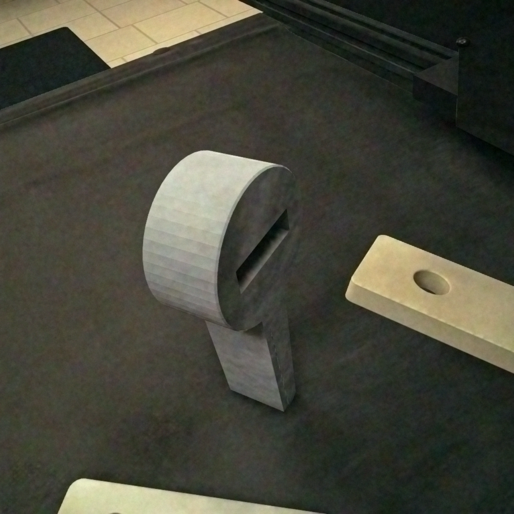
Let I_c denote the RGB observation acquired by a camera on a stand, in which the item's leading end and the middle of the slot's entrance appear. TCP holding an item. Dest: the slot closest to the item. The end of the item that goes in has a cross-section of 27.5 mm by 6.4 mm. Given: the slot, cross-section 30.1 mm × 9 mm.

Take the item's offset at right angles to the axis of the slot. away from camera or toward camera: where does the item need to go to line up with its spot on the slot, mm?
toward camera, 1.4 mm

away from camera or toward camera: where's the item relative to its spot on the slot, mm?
away from camera, 1.4 mm

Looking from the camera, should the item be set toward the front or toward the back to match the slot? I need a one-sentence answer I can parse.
It should be set toward the front.

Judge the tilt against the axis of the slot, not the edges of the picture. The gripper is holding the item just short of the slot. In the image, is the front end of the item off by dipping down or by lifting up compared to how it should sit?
up

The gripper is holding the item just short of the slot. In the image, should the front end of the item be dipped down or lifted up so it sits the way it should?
down

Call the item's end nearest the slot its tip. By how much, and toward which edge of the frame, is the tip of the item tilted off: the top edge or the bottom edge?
8° toward the top edge

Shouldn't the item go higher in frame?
No

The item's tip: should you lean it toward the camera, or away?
away

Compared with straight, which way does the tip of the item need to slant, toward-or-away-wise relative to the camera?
Away from the camera
